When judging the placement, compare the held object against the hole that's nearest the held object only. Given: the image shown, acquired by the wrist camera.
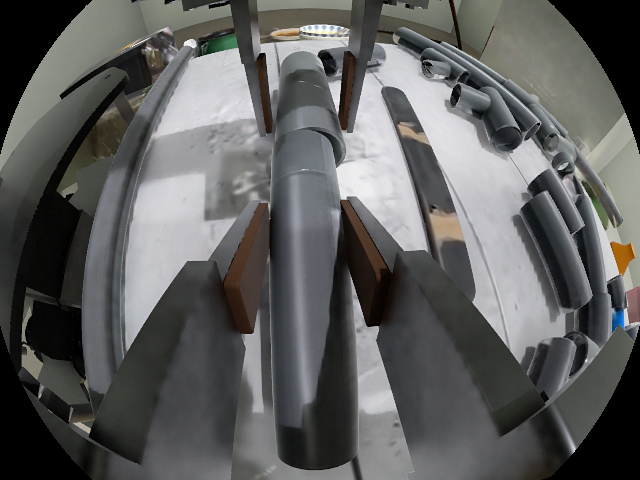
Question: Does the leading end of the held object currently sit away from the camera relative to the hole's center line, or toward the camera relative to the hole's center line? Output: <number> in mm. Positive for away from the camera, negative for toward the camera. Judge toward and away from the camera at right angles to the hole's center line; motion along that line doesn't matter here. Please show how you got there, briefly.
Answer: Leading end at (302, 152), hole at (310, 154)
Gap along the axis ≈ 1.3 mm
Pushed straight in, it lands at (302, 150)
Its miss has a component of 4.9 px toward the camera
Scale that way ≈ 1.54 px/mm
Offset = 4.9 / 1.54 = 3.2 mm
Answer: -3.2
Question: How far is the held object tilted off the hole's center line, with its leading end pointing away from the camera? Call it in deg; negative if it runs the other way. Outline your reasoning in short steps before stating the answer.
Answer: Leading end at (302, 152)
50 mm back along its center line: (306, 261)
If it were straight, that would be at (310, 260)
The difference has a component of 1.0 px away from the camera
At about 0.94 px/mm, that's 1.0 / 0.94 = 1.1 mm
Its tail end leans asin(1.1 / 50) = 1° that way, so its leading end points toward the camera
Answer: -1
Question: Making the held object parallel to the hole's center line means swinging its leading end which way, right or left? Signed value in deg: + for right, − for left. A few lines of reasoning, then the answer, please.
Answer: Leading end at (302, 152)
50 mm back along its center line: (306, 261)
If it were straight, that would be at (310, 260)
The difference has a component of 5.1 px left
At about 2.96 px/mm, that's 5.1 / 2.96 = 1.7 mm
Its tail end leans asin(1.7 / 50) = 2° that way, so its leading end points right
Answer: -2
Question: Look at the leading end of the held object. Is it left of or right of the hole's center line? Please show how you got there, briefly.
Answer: Leading end at (302, 152), hole at (310, 154)
Gap along the axis ≈ 1.3 mm
Pushed straight in, it lands at (302, 150)
Its miss has a component of 7.9 px left
Scale that way ≈ 2.21 px/mm
Offset = 7.9 / 2.21 = 3.6 mm
Answer: left
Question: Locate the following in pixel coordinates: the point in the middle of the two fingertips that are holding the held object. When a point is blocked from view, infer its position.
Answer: (304, 219)
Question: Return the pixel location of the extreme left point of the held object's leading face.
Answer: (272, 154)
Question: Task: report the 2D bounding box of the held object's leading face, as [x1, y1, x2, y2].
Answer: [272, 129, 332, 171]
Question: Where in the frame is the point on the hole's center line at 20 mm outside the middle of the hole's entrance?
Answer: (314, 188)
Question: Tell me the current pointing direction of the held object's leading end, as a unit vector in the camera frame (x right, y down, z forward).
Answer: [-0.06, -0.92, 0.38]
